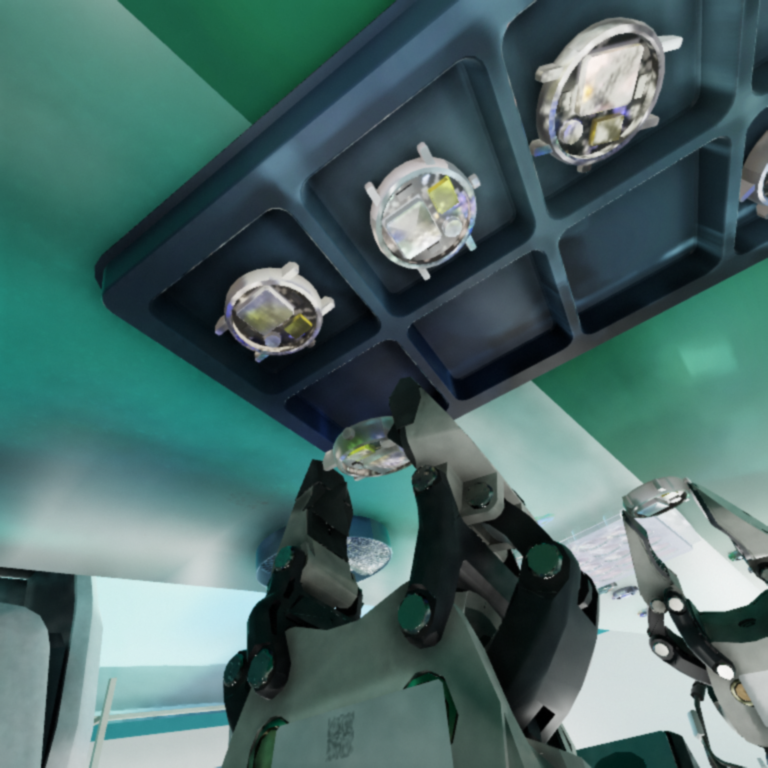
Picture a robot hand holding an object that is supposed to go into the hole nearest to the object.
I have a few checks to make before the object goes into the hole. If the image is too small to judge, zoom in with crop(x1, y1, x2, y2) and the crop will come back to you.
crop(150, 250, 460, 560)
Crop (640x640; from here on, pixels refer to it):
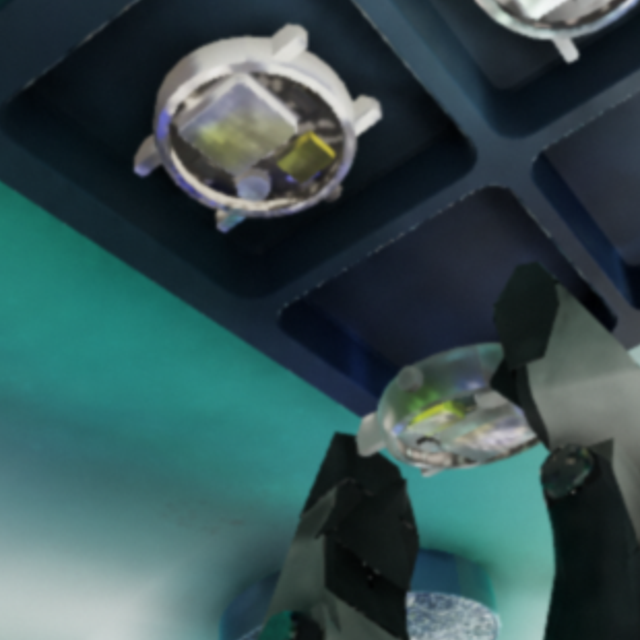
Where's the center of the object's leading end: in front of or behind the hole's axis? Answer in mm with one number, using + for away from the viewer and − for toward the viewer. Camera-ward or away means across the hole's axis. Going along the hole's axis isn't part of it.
-15
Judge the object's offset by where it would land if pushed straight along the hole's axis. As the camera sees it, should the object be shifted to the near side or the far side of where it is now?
the far side
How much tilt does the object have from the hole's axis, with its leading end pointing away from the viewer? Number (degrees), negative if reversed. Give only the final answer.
-9
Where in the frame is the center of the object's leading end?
(469, 386)
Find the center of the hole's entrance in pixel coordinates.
(456, 322)
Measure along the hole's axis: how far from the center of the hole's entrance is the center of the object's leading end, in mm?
30 mm
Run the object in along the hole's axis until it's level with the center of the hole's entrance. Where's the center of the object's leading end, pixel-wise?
(445, 280)
